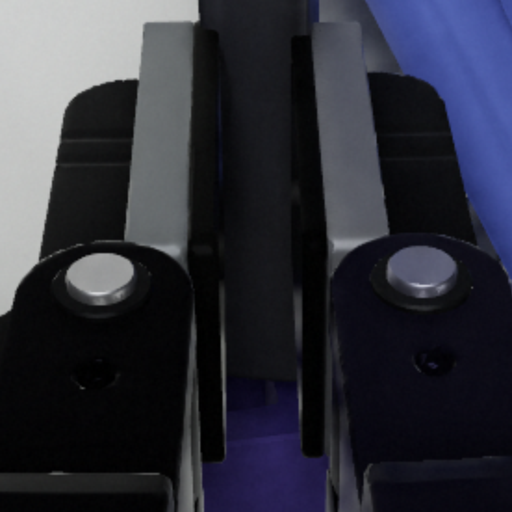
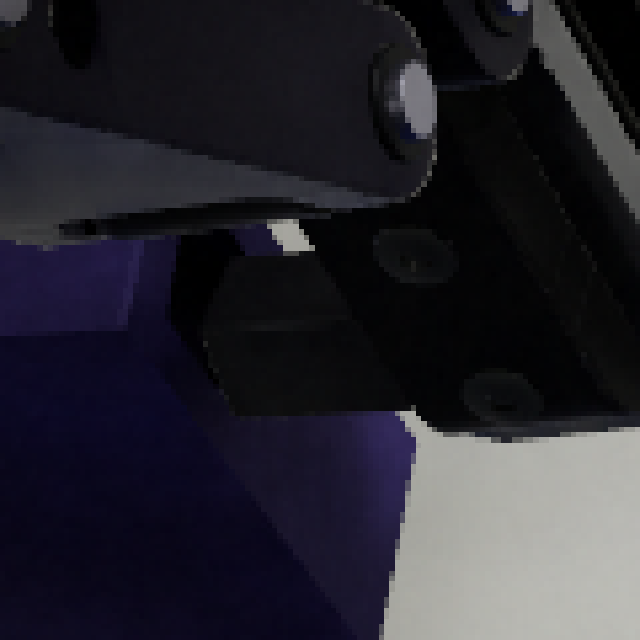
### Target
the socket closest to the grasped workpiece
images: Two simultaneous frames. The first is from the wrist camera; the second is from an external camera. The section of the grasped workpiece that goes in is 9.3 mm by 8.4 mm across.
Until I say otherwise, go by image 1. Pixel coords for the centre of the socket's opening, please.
(219, 382)

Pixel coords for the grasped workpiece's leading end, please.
(266, 357)

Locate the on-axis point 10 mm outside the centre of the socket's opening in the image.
(216, 302)

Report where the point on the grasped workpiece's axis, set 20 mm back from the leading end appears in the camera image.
(262, 191)

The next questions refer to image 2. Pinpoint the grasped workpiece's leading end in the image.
(230, 337)

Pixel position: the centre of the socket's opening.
(207, 285)

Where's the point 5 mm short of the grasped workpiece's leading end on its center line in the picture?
(297, 332)

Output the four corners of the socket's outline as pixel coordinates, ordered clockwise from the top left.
(192, 177), (249, 257), (221, 393), (163, 315)

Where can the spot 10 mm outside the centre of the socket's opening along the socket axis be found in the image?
(340, 276)

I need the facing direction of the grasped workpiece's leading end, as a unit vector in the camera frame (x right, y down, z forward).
[-0.96, 0.08, 0.28]

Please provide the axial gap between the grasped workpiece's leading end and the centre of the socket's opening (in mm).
3

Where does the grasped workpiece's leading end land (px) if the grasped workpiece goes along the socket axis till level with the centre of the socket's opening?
(189, 340)

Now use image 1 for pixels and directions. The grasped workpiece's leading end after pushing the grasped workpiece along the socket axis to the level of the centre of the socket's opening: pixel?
(267, 381)

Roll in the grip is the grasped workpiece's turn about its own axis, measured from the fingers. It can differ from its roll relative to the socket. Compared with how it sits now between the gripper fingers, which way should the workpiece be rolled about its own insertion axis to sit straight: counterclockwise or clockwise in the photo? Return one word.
counterclockwise

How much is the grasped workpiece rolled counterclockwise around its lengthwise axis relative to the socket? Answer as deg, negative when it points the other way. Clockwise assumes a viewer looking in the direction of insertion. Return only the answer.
-20

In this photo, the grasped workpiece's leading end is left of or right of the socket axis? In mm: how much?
5 mm right

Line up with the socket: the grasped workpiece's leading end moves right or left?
Left

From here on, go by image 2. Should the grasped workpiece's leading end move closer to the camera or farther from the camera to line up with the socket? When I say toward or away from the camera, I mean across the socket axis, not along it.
Farther

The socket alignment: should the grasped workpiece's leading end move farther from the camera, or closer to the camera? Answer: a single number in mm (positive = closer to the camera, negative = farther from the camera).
-3
